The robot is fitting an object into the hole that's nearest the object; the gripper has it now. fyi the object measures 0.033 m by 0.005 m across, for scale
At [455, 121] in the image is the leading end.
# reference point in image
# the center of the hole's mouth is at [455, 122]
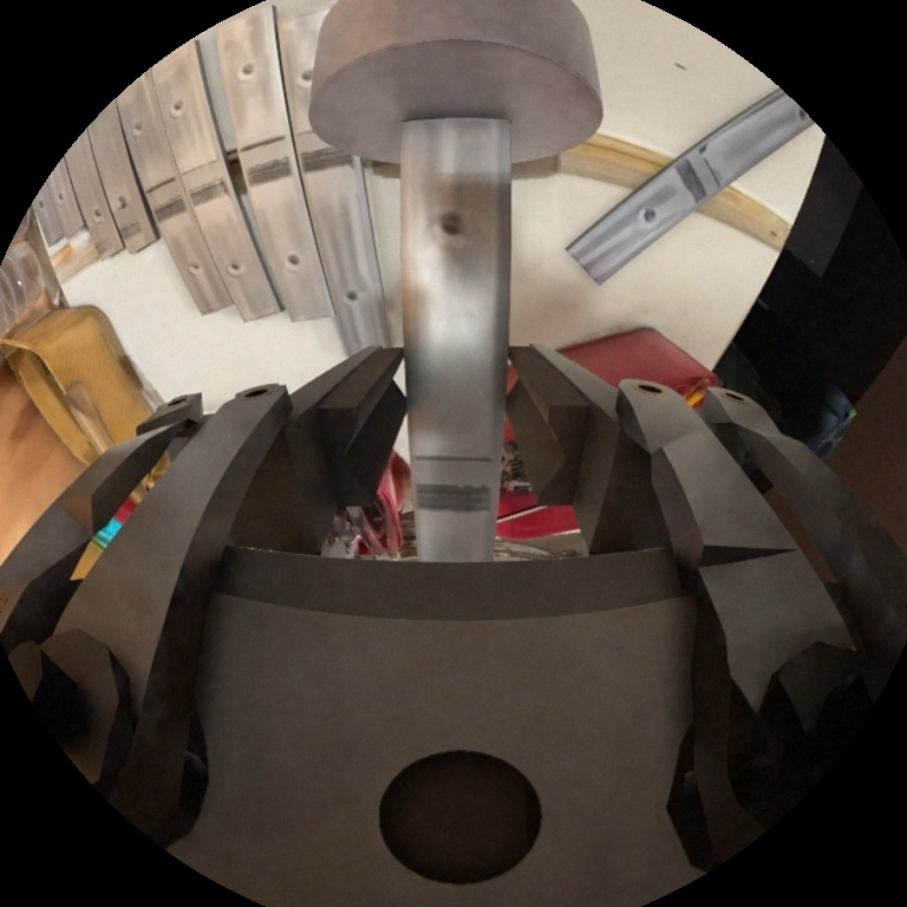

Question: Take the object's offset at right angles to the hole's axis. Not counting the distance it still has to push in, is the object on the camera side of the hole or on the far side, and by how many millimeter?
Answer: On the camera side, 2.7 mm.
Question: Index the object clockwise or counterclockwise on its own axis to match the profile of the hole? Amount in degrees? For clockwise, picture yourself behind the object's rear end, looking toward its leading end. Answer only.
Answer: 3° clockwise
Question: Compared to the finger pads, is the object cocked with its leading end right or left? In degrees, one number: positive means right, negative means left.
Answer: 1
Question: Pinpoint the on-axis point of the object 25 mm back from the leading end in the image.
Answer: [455, 188]
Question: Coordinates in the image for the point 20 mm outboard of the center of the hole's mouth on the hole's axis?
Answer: [456, 173]
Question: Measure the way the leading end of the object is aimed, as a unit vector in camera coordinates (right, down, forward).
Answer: [0.00, -0.89, -0.46]
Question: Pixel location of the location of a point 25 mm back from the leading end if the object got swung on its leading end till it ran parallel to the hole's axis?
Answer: [456, 188]
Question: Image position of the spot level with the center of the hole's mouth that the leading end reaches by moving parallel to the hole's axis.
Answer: [455, 118]
